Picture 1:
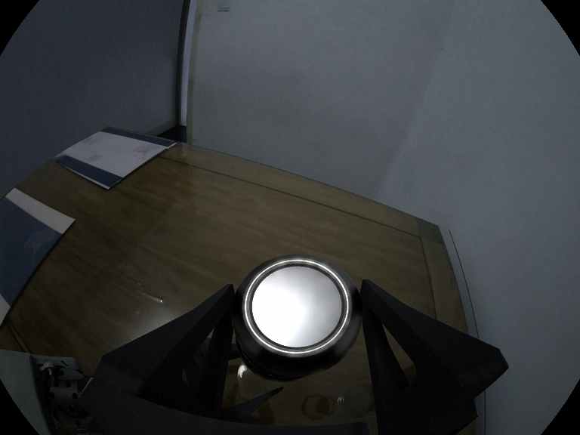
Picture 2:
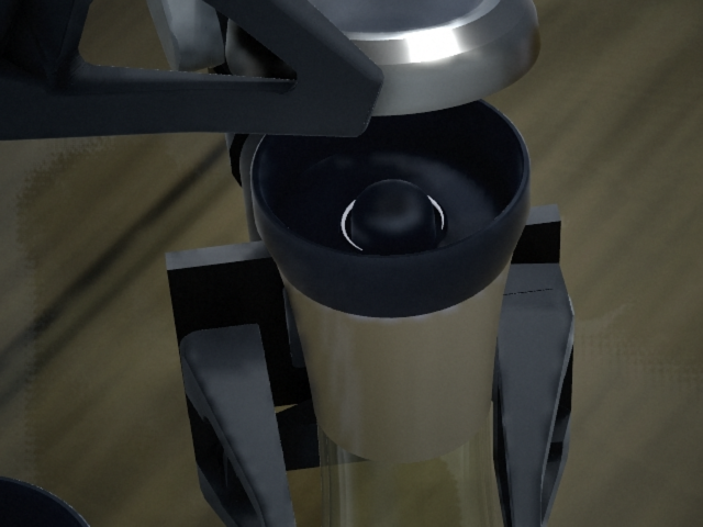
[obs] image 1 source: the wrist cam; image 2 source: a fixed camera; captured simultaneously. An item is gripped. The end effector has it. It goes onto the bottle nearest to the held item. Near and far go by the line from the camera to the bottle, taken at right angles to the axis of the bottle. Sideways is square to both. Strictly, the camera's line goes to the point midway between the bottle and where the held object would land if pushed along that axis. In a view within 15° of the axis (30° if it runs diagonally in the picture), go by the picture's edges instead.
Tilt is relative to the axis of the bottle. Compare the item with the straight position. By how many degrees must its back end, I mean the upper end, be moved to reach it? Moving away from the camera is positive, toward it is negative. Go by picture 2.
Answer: -14°
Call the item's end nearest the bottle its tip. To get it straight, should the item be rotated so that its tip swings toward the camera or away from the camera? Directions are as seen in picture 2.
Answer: Away from the camera
